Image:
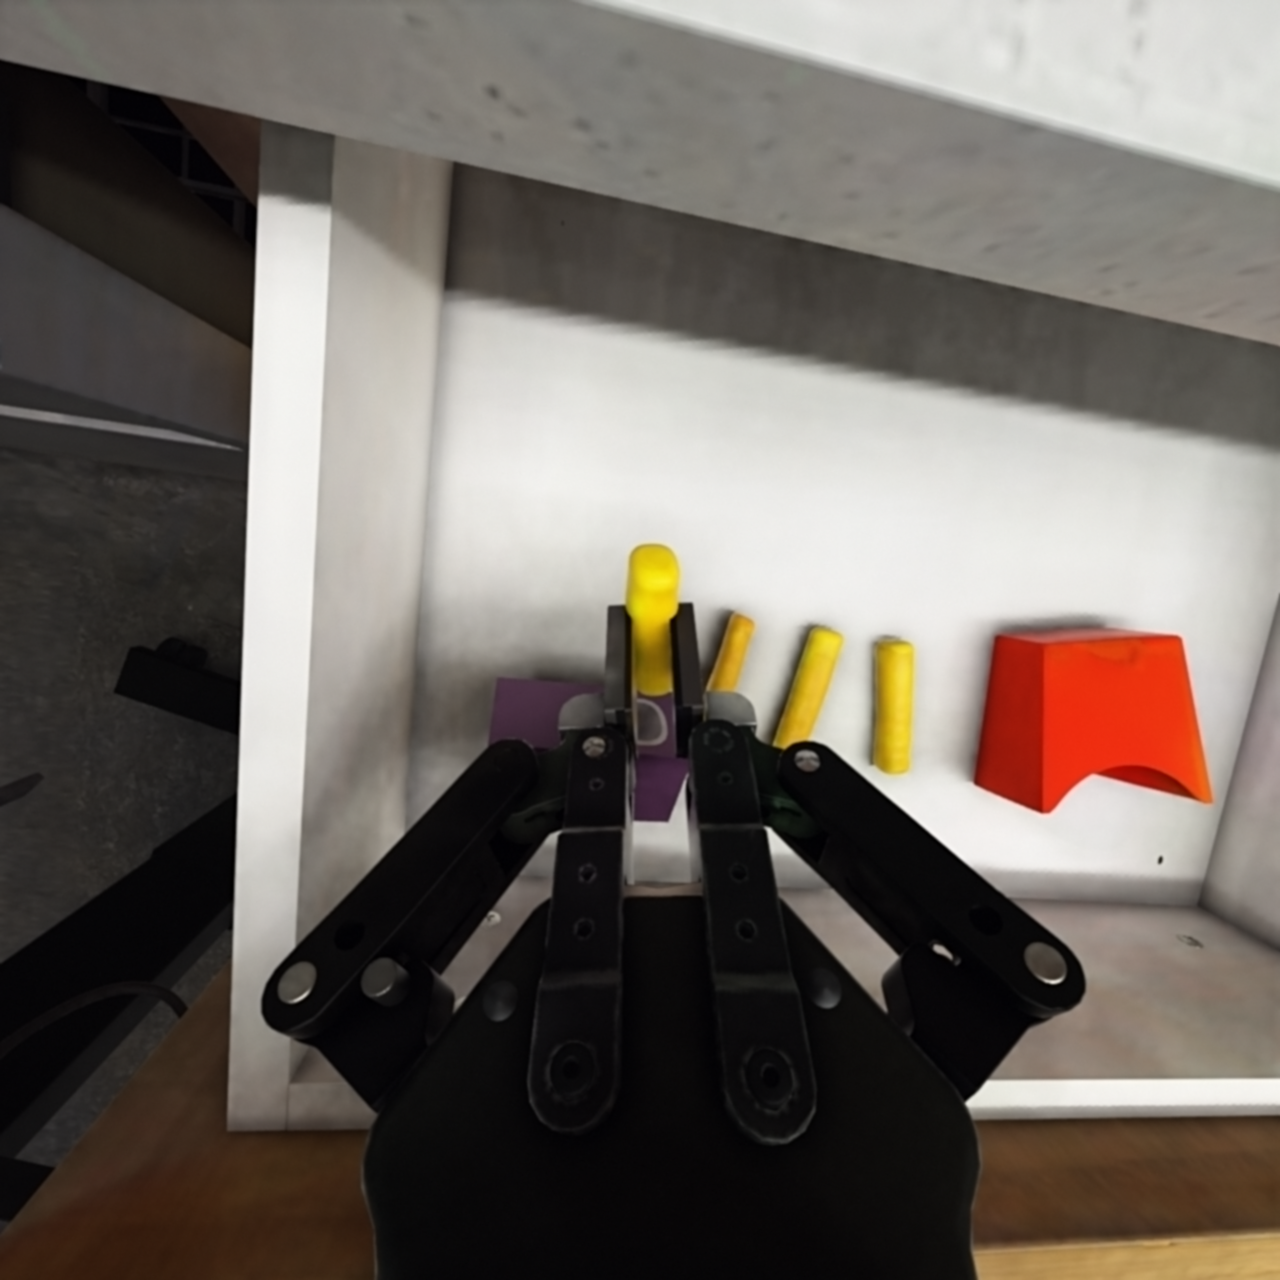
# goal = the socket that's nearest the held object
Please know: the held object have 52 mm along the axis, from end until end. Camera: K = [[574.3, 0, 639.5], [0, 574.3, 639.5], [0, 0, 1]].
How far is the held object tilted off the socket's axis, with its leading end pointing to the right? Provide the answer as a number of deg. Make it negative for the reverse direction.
9
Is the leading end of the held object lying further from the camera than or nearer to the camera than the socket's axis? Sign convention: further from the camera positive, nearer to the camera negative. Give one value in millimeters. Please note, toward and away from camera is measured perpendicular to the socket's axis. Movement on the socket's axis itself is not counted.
3.6
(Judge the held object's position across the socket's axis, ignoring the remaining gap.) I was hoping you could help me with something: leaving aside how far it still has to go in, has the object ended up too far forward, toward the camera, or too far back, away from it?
back
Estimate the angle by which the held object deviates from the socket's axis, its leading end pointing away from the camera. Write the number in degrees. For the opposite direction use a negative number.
18
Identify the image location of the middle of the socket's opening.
(636, 719)
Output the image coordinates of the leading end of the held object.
(652, 680)
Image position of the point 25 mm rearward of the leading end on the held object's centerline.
(653, 629)
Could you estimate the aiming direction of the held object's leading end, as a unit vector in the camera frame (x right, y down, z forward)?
[0.01, 0.62, 0.79]
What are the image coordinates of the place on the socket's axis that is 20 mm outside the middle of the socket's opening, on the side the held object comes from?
(649, 672)
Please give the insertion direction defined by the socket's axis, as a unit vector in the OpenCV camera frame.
[-0.20, 0.79, 0.58]
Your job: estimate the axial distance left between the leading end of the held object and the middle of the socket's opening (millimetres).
14.7
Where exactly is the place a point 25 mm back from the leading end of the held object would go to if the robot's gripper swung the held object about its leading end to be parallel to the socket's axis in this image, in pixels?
(671, 615)
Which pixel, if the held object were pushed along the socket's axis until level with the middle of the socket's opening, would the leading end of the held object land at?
(643, 713)
